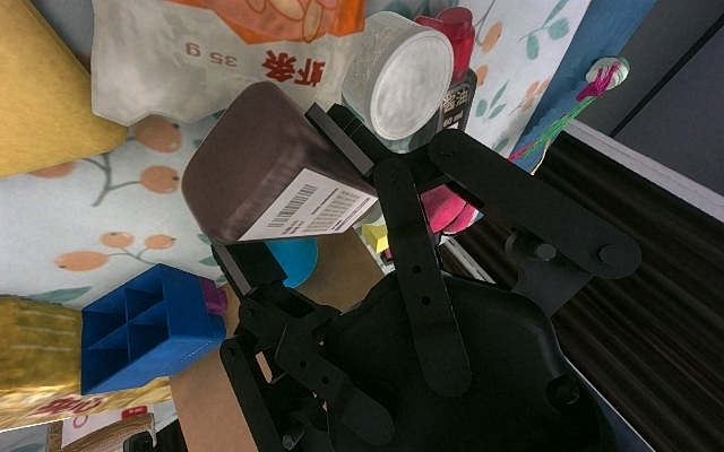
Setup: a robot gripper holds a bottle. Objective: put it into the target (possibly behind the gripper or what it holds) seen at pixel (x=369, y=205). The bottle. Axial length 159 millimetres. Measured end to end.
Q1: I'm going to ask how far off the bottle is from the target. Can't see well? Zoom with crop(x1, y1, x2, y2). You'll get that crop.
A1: crop(240, 90, 440, 290)
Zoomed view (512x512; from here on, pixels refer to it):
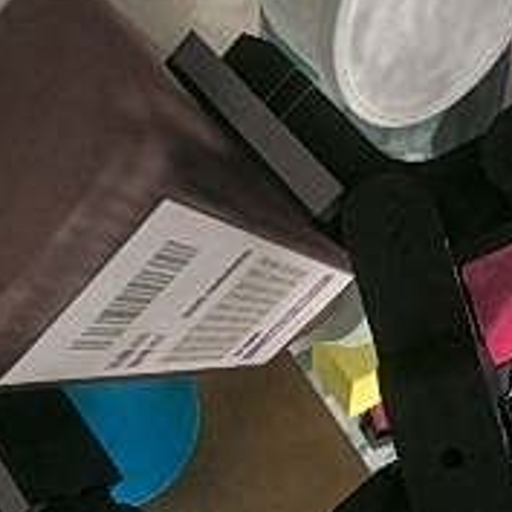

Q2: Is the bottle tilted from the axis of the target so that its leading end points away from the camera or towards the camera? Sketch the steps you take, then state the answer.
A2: If it were straight, the bottle would be seen about 38° from end-on
It's seen about 19° from end-on
Its back end leans 38 - 19 = 19° towards the camera, so its leading end points away from the camera
Answer: away

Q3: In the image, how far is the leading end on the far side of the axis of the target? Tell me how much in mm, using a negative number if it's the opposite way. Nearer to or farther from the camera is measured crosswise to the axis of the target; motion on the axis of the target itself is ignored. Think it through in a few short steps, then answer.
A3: Leading end at x=313, y=286, target at x=331, y=294
Gap along the axis ≈ 8.7 mm
Pushed straight in, it lands at x=326, y=290
Its miss has a component of 6.3 px away from the camera
Scale that way ≈ 2.0 px/mm
Offset = 6.3 / 2.0 = 3.2 mm
Answer: 3.2

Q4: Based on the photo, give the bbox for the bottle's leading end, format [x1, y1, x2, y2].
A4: [275, 244, 353, 327]

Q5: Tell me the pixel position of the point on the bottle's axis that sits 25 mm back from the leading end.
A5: x=291, y=278

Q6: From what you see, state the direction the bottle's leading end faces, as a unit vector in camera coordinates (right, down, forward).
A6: [0.31, 0.01, 0.95]

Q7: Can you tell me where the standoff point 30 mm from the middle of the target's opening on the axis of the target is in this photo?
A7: x=284, y=279

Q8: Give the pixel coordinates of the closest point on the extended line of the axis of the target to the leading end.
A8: x=319, y=290
